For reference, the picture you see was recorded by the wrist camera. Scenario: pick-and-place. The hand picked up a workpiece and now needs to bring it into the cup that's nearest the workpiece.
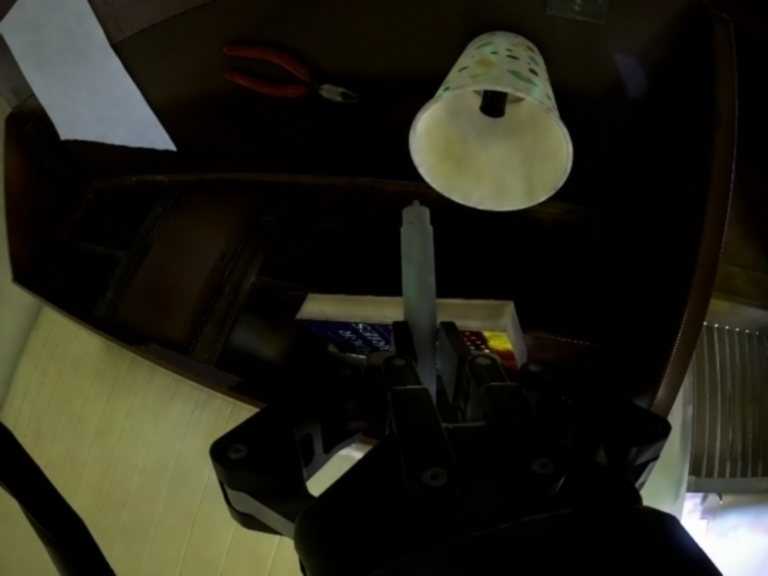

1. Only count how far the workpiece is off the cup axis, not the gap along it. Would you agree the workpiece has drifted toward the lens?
No
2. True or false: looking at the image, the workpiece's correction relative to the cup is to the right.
True
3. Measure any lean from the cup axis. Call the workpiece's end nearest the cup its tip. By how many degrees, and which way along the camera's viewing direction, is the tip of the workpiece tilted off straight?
11° toward the camera
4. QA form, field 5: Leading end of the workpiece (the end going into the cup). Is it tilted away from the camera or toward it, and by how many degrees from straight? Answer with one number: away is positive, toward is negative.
-11°
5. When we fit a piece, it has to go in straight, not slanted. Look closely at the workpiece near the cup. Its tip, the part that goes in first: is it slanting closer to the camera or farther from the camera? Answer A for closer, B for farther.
A
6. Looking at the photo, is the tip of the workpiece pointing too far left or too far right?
It's pointing too far left.
